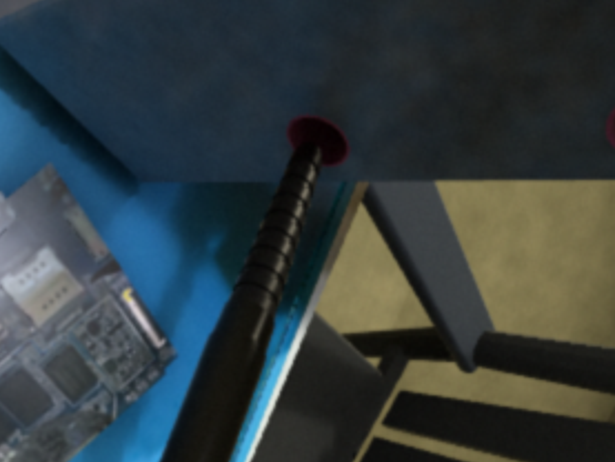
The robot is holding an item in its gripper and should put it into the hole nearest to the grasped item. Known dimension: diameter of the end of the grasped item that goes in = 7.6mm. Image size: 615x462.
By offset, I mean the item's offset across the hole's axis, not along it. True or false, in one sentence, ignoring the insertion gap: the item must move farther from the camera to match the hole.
False, it must not move farther from the camera.
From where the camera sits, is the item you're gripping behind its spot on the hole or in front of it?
Behind
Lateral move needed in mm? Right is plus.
1 mm
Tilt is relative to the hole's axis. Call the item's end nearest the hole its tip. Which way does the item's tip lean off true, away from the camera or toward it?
Away
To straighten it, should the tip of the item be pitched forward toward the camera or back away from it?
The tip should be pitched forward toward the camera.
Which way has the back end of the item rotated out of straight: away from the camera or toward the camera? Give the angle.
Toward the camera, 15°
